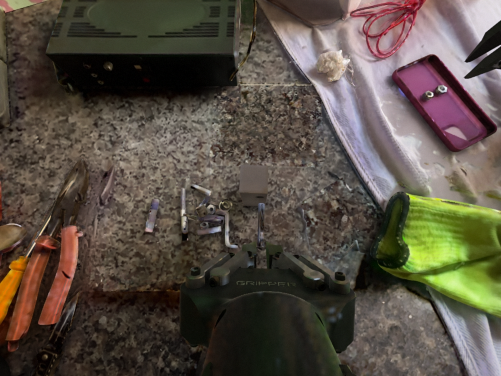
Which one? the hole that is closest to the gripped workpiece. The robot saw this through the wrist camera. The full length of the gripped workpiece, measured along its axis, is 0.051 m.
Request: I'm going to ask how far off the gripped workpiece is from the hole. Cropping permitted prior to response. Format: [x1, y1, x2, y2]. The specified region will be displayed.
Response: [200, 160, 300, 260]
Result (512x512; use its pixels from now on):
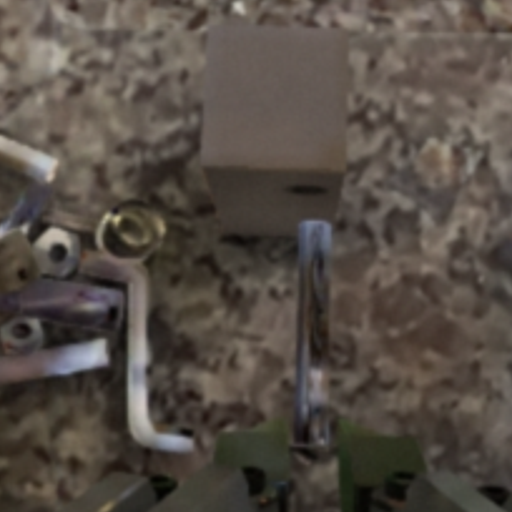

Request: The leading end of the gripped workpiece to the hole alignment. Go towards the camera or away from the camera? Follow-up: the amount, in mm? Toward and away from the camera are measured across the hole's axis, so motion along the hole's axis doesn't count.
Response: Can't tell exactly from this view: somewhere between 4 mm towards and 7 mm away. I'd look again from closer, or from another side.

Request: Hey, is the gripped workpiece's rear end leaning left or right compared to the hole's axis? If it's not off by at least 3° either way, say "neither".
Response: neither

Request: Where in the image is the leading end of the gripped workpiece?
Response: (315, 223)

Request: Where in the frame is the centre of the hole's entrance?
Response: (306, 190)

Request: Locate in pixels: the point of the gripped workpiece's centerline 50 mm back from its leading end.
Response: (310, 461)

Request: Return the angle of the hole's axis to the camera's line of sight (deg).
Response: 77°

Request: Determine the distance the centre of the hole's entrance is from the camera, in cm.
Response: 24.2 cm

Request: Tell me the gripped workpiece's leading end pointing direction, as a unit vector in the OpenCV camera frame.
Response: [0.03, -0.97, 0.26]

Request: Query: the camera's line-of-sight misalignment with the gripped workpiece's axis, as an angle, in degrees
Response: 79°

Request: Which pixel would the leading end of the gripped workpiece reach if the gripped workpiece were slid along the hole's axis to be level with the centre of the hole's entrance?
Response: (316, 188)

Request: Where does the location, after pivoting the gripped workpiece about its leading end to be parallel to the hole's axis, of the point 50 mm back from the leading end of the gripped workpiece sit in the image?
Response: (309, 461)
